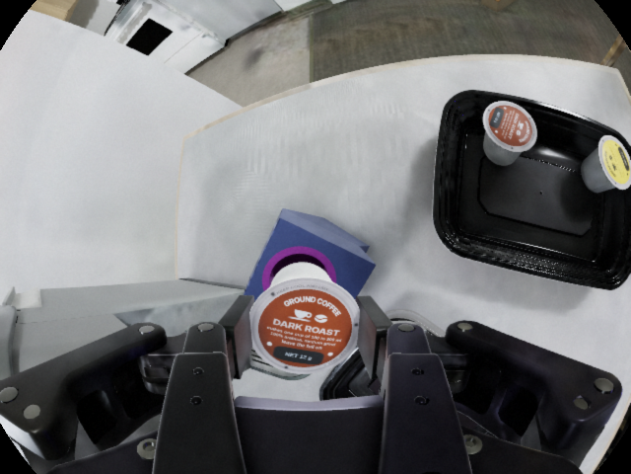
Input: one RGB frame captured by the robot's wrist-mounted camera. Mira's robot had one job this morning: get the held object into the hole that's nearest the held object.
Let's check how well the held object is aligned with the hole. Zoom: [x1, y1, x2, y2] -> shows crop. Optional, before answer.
[210, 220, 400, 410]
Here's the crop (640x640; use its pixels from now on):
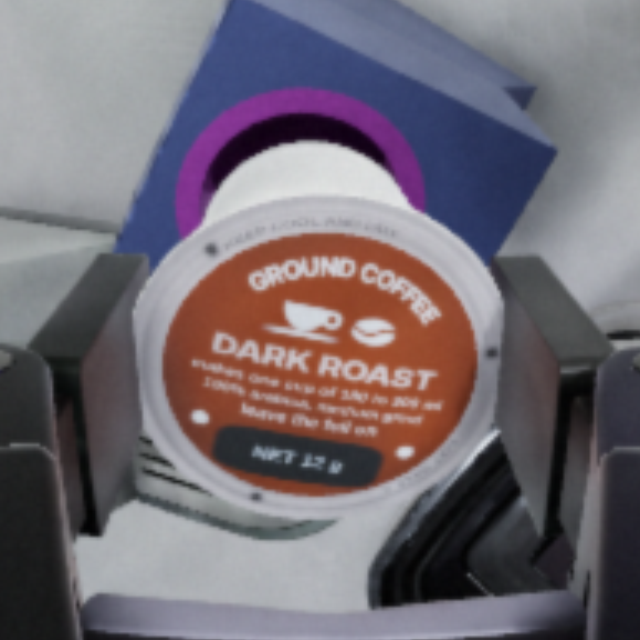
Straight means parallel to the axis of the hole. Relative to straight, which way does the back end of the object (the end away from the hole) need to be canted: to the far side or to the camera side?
Far side
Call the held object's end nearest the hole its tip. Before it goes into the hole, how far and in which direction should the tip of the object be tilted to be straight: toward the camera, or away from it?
3° toward the camera
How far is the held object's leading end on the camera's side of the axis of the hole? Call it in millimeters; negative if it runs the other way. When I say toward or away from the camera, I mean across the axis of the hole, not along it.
+6.1
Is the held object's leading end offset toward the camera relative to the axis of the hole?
yes
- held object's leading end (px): [308, 240]
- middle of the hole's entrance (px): [300, 209]
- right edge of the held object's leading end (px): [412, 230]
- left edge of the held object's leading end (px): [204, 247]
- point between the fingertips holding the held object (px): [320, 321]
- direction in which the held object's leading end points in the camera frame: [-0.09, -0.19, 0.98]
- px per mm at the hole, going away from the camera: 4.4
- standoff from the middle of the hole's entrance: 27.1 mm
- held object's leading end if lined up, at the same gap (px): [305, 270]
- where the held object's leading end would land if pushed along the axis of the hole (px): [303, 181]
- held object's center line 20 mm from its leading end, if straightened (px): [314, 296]
